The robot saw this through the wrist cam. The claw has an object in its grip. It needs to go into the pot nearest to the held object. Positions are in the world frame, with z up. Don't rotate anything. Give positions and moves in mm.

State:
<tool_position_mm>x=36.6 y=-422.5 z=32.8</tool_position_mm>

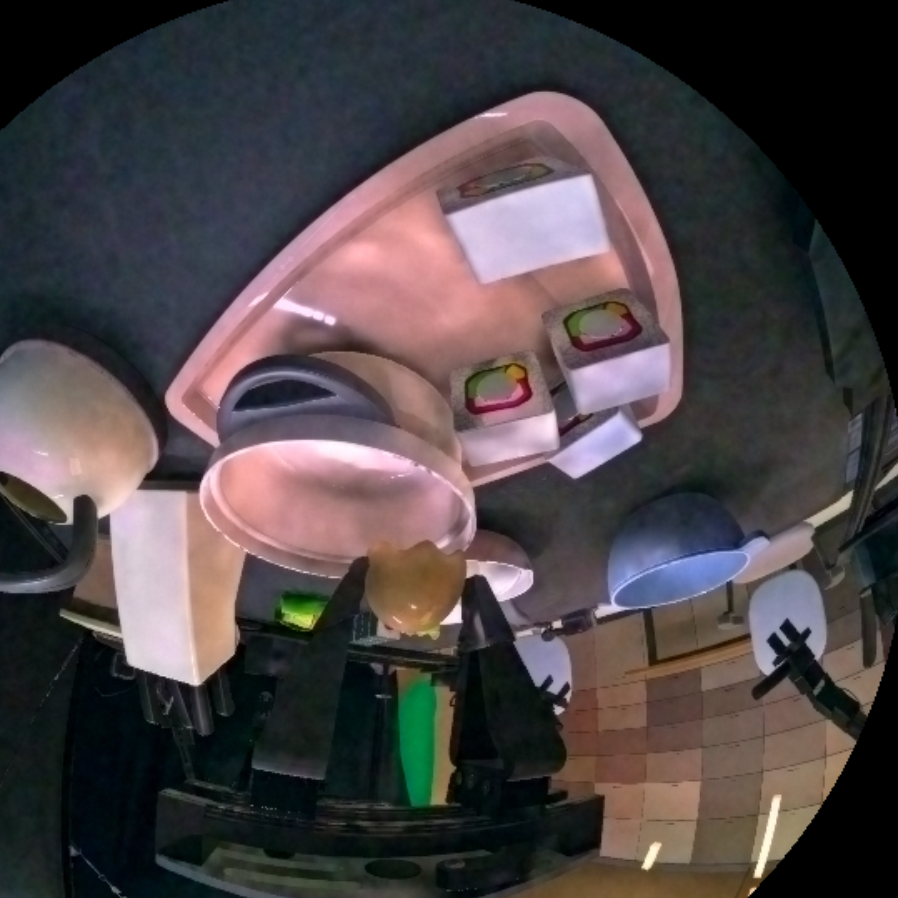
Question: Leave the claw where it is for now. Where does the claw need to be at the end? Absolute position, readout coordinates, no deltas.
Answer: x=36.6 y=-422.5 z=32.8
